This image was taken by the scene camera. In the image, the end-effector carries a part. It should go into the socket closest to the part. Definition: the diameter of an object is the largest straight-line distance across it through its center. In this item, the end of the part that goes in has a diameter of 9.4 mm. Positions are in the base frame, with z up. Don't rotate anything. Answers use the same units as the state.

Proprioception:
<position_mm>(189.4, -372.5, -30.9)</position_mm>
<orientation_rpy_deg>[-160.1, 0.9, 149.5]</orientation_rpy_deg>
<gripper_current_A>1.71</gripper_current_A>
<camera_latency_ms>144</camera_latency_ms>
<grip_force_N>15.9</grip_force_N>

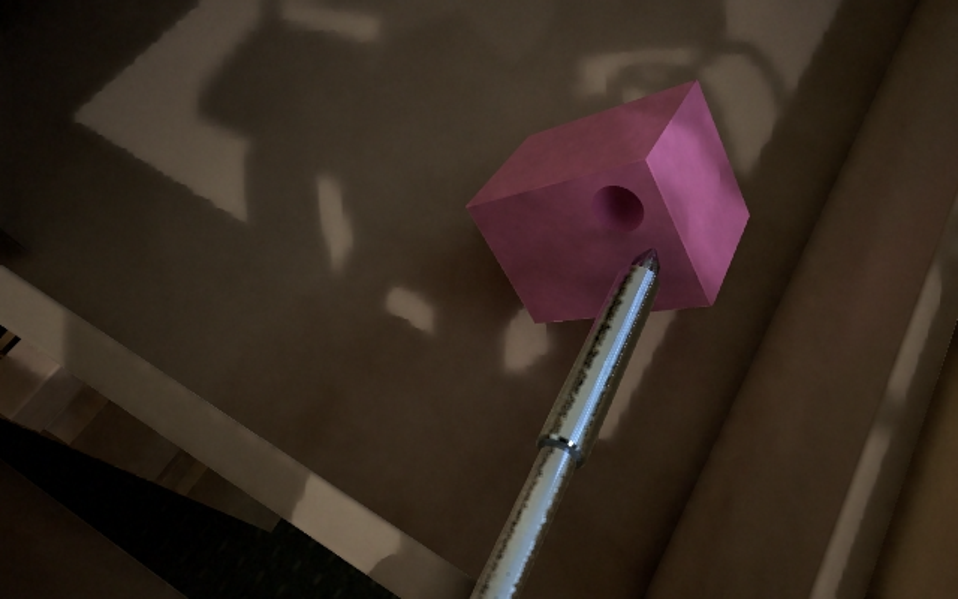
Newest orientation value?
[-160.1, 0.9, 149.5]
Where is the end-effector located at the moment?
(189.4, -372.5, -30.9)
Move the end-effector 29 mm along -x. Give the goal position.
(160.4, -372.5, -30.9)
